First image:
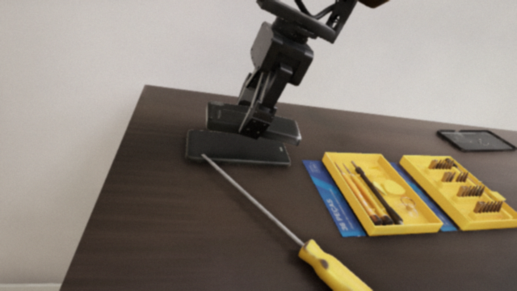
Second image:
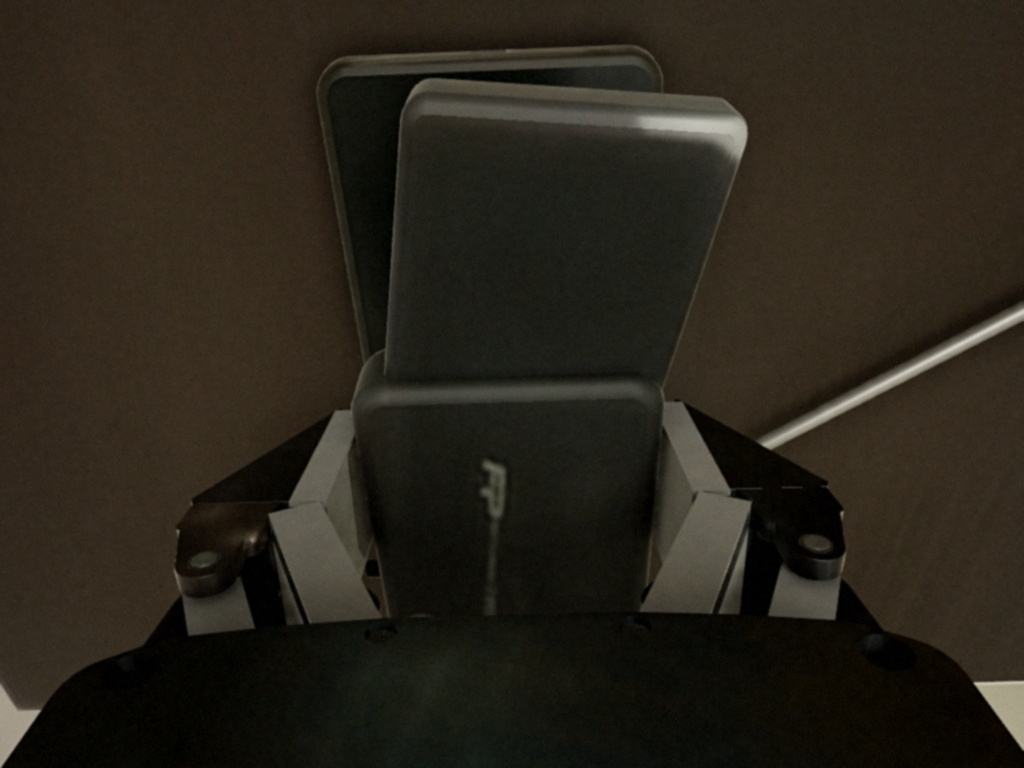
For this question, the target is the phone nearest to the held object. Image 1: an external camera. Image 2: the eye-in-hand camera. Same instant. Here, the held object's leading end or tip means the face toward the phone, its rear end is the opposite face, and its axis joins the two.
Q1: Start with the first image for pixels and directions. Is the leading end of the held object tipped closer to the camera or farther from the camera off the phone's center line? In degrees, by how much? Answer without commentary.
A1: 1° closer

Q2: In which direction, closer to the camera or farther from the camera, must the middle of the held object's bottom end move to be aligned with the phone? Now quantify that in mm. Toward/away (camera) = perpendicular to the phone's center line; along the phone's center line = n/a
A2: 0.5 mm farther

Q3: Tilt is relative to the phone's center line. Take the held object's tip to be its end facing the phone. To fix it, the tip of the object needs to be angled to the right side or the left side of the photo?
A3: It needs to be angled to the right side.

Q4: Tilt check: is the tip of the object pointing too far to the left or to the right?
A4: left
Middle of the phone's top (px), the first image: x=238, y=145
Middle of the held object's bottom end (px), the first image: x=251, y=127
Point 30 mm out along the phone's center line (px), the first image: x=241, y=128
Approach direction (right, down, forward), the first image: [-0.19, 0.82, 0.54]
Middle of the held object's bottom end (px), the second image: x=518, y=413
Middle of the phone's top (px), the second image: x=503, y=366
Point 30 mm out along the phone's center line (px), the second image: x=504, y=441
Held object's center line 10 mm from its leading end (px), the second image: x=519, y=442
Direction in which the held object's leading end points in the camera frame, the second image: [-0.01, -0.54, 0.84]
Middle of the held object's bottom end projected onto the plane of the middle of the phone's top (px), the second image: x=514, y=323
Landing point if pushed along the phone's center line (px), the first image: x=247, y=147
